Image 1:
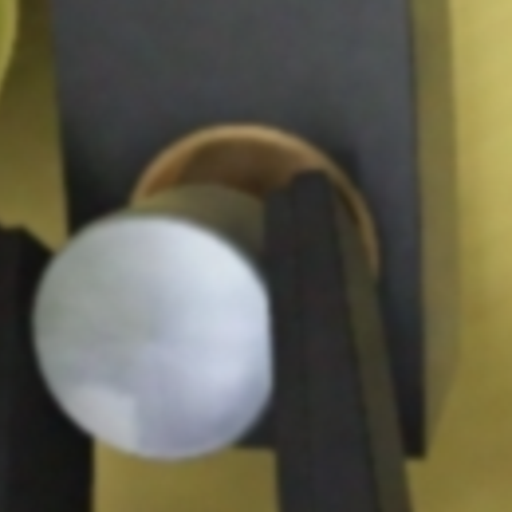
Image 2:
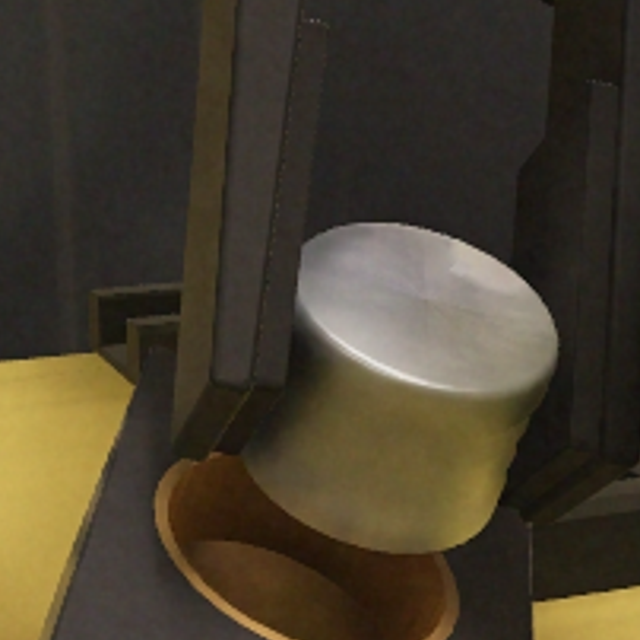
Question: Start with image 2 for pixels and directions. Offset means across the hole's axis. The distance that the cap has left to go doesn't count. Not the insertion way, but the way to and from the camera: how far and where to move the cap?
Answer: 2.4 mm closer to the camera
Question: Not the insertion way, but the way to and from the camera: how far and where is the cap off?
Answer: 2.4 mm too far from the camera
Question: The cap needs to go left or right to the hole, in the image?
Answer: Left
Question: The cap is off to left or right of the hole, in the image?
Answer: Right
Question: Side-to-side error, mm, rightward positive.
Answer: 1.5 mm
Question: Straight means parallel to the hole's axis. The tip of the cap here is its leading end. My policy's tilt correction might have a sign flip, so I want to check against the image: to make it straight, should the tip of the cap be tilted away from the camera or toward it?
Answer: The tip should be tilted toward the camera.
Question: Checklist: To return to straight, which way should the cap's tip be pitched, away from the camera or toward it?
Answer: The tip should be pitched 7° toward the camera.
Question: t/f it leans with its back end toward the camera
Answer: true
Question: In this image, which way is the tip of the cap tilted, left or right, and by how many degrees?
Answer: Right, 4 degrees
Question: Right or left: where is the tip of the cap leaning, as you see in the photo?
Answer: right
